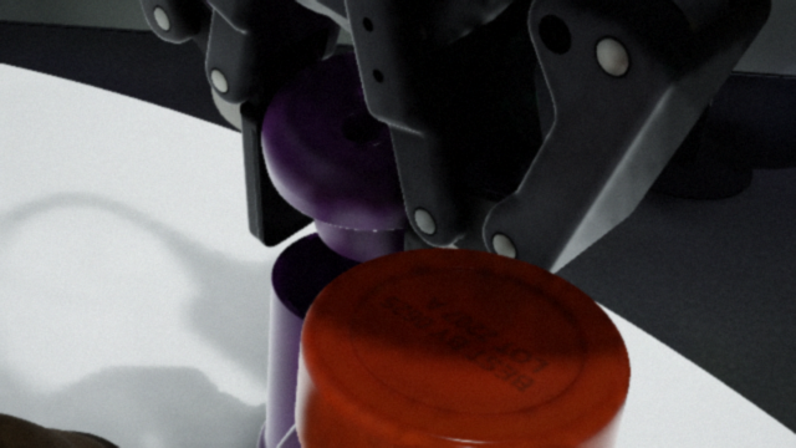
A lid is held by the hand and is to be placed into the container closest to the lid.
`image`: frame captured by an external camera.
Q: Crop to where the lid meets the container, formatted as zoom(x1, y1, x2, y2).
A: zoom(170, 0, 560, 390)
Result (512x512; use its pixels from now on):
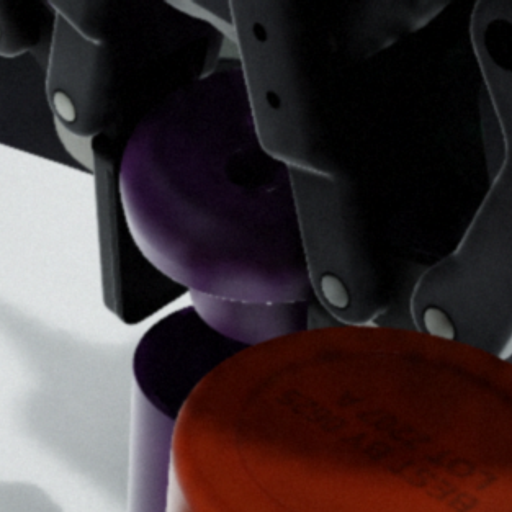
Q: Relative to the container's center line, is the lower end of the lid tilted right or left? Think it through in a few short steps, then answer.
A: Lower end at (278, 280)
20 mm back along its center line: (273, 187)
If it were straight, that would be at (289, 171)
The difference has a component of 13.8 px left
At about 6.53 px/mm, that's 13.8 / 6.53 = 2.1 mm
Its rear end leans asin(2.1 / 20) = 6° that way, so its lower end points right
Final answer: Right
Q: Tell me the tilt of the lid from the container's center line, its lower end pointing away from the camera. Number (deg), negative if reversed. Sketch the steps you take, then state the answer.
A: If it were straight, the lid would be seen about 58° from end-on
It's seen about 45° from end-on
Its rear end leans 58 - 45 = 13° toward the camera, so its lower end points away from the camera
Final answer: +13
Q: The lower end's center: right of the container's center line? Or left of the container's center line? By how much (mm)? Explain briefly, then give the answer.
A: Lower end at (278, 280), container at (261, 365)
Gap along the axis ≈ 16.1 mm
Pushed straight in, it lands at (271, 362)
Its miss has a component of 9.2 px right
Scale that way ≈ 6.02 px/mm
Offset = 9.2 / 6.02 = 1.5 mm
Final answer: Right, 1.5 mm
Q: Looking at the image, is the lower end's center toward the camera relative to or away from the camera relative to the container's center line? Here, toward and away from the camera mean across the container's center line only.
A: Away
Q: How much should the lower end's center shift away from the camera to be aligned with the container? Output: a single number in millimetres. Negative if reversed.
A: -1.1
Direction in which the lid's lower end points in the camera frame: [0.03, 0.70, 0.71]
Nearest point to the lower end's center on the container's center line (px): (269, 283)
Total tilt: 14°
